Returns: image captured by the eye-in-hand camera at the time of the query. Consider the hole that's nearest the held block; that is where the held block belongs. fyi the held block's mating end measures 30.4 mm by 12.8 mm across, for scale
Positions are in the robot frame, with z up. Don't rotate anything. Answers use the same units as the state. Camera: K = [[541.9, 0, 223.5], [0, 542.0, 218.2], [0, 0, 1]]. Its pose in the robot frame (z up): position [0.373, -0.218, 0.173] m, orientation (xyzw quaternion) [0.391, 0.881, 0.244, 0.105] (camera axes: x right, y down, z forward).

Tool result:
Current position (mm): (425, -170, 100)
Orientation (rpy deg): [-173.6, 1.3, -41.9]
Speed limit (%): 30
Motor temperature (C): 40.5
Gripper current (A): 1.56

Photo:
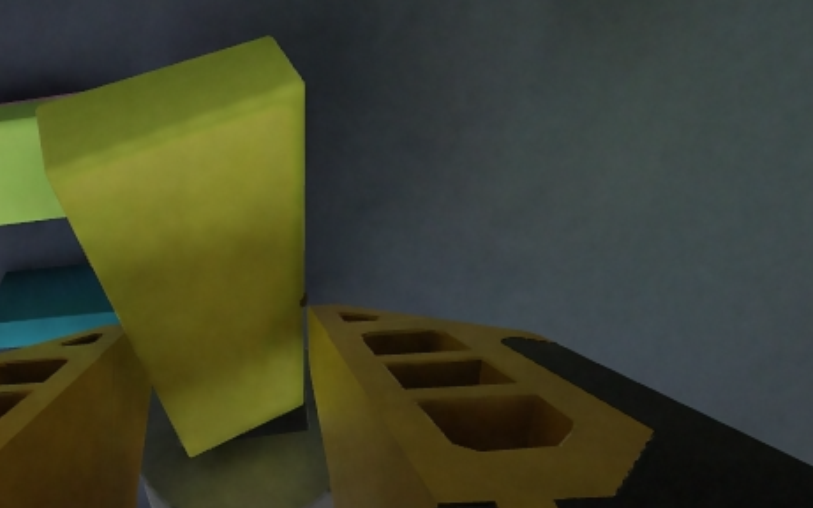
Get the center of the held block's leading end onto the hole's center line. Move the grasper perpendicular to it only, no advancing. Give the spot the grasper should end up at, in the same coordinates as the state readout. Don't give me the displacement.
(425, -170, 96)
